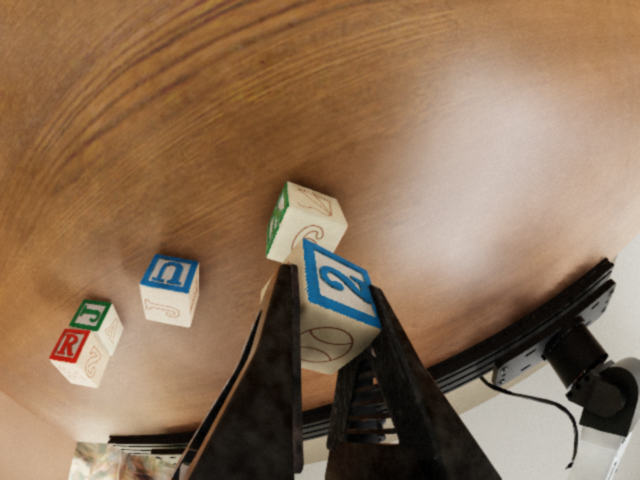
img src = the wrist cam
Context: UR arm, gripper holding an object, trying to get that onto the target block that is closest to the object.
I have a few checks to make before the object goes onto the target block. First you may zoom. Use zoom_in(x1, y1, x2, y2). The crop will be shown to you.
zoom_in(240, 140, 460, 360)
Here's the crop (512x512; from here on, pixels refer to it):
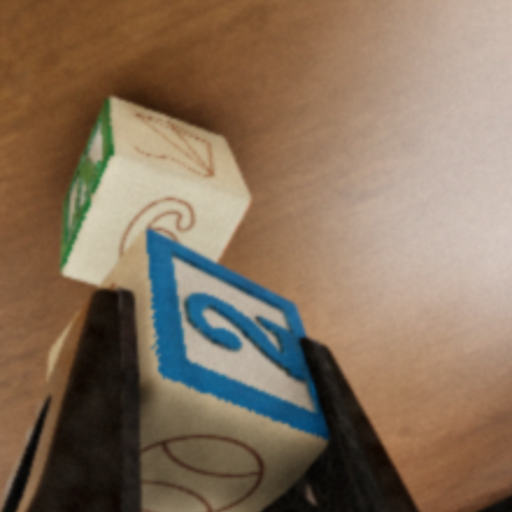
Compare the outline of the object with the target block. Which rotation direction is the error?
Clockwise
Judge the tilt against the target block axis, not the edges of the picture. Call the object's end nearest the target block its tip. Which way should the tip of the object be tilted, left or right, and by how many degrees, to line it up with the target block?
Left, 2 degrees
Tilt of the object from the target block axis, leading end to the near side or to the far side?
near side
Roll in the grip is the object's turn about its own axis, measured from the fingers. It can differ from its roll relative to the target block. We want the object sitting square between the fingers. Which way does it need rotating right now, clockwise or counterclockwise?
It needs rotating counterclockwise, by 12°.
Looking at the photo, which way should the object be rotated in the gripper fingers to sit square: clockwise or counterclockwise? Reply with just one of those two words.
counterclockwise
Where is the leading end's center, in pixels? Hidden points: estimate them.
[171, 327]
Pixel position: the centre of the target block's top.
[154, 239]
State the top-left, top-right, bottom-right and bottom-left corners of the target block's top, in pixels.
[111, 149], [255, 199], [191, 314], [57, 276]
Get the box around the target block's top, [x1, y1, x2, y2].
[57, 149, 255, 314]
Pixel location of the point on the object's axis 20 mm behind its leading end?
[183, 421]
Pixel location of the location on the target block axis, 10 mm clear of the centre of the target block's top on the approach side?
[159, 268]
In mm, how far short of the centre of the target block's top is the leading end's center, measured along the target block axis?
27.1 mm
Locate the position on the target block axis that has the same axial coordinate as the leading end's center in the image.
[170, 328]
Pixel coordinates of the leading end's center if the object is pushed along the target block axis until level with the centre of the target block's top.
[155, 237]
